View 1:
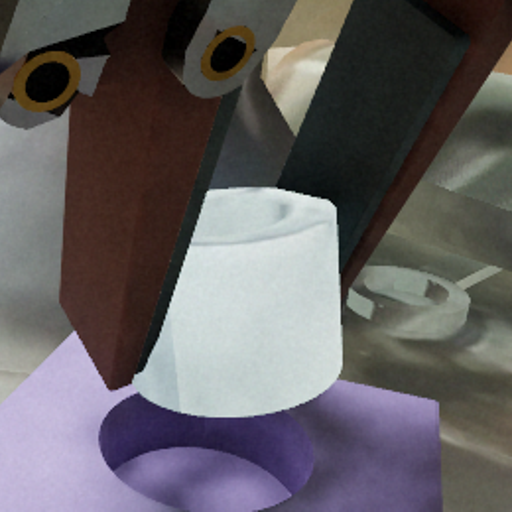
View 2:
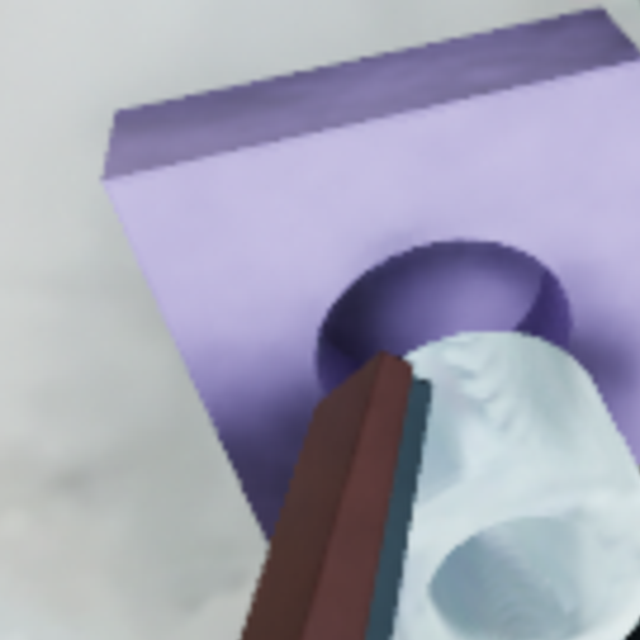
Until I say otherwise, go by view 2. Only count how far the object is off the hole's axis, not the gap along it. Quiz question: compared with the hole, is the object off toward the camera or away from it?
Away from it

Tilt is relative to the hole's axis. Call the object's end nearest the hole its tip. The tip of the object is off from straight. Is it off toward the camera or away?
away
